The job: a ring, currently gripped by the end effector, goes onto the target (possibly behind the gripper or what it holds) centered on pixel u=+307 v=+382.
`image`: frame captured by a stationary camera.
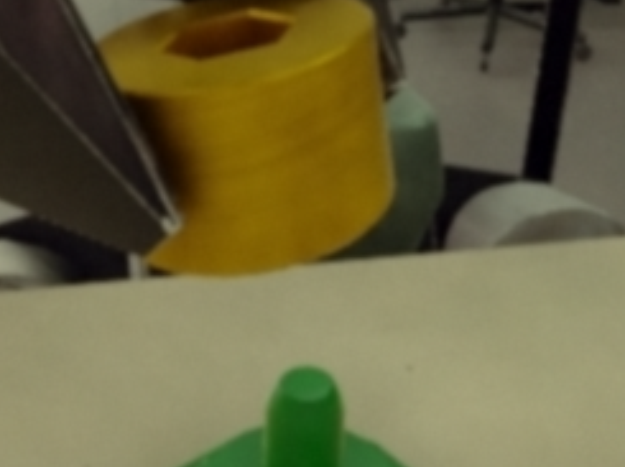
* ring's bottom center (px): (259, 200)
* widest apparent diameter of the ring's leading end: 275 px
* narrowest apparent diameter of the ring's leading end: 130 px
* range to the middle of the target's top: 10.1 cm

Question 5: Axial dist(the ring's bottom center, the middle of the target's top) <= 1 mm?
no
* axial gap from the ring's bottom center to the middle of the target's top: 23 mm
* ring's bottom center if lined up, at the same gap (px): (318, 192)
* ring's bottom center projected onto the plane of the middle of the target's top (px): (254, 394)

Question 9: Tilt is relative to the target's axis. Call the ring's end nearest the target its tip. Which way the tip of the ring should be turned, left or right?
It should be turned to the left.

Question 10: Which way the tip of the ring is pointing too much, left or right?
It points too much to the right.

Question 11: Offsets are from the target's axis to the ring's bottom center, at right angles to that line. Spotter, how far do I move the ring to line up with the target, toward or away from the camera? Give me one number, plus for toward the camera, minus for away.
-2 mm

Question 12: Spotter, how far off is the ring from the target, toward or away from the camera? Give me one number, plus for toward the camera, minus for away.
+2 mm
